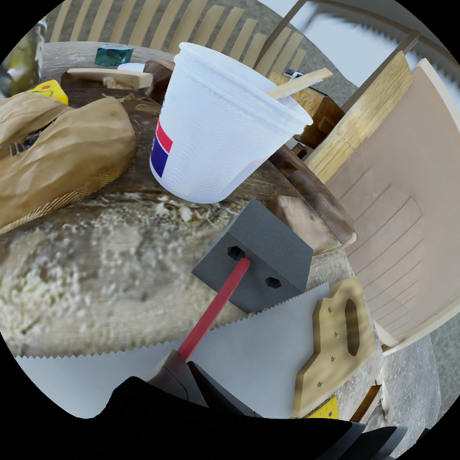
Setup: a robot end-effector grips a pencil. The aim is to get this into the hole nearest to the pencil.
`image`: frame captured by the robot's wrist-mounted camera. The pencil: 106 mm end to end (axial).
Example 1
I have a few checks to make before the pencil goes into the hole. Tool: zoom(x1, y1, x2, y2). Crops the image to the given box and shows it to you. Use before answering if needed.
zoom(200, 220, 300, 320)
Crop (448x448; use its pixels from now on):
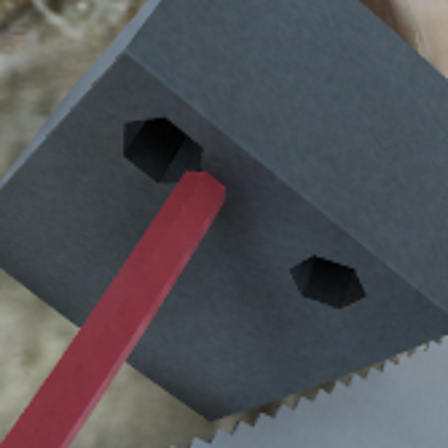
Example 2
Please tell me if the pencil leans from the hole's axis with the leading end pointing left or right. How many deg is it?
Right, 3°
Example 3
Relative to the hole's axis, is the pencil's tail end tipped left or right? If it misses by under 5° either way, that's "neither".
neither
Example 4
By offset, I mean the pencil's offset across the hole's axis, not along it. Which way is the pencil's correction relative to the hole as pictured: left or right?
Left
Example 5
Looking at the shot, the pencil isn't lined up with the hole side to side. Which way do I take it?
Left
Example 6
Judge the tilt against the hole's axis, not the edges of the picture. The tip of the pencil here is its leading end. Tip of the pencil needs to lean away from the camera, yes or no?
Yes
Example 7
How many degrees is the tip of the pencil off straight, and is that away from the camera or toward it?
6°, toward the camera
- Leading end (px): (205, 186)
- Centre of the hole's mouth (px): (161, 152)
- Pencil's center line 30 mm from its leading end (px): (71, 392)
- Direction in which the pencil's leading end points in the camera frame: [0.49, -0.62, 0.61]
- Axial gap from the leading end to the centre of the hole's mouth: 1 mm
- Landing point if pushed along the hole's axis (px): (209, 178)
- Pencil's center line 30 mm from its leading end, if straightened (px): (88, 391)
